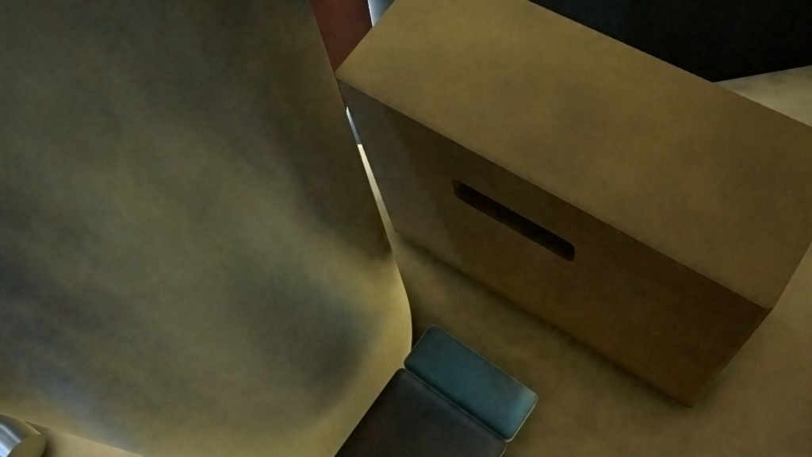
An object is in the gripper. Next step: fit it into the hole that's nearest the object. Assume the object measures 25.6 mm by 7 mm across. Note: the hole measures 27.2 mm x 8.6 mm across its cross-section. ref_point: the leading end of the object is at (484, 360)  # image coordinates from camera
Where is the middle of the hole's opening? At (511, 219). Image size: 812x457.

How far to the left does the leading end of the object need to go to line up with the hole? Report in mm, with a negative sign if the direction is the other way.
+11.2
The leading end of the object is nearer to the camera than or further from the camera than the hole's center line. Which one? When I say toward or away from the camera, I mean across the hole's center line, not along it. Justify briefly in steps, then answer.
Leading end at (484, 360), hole at (511, 219)
Gap along the axis ≈ 22.5 mm
Pushed straight in, it lands at (545, 271)
Its miss has a component of 24.1 px further from the camera
Scale that way ≈ 1.67 px/mm
Offset = 24.1 / 1.67 = 14.4 mm
So: Further
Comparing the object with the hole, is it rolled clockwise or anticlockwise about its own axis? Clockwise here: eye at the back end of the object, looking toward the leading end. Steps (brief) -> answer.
Across its leading end, its midline runs from (432, 324) to (539, 398)
Matched to the hole, that would run from (432, 326) to (539, 397)
So it's rolled about 6° clockwise
So: Clockwise
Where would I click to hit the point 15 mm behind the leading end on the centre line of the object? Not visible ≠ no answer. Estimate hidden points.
(441, 423)
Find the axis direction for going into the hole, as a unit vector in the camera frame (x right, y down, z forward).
[0.58, -0.77, 0.26]
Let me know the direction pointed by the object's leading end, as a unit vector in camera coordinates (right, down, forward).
[0.59, -0.77, 0.25]
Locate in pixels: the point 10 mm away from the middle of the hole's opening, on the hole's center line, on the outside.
(482, 260)
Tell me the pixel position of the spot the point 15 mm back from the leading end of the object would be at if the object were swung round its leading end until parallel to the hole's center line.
(442, 423)
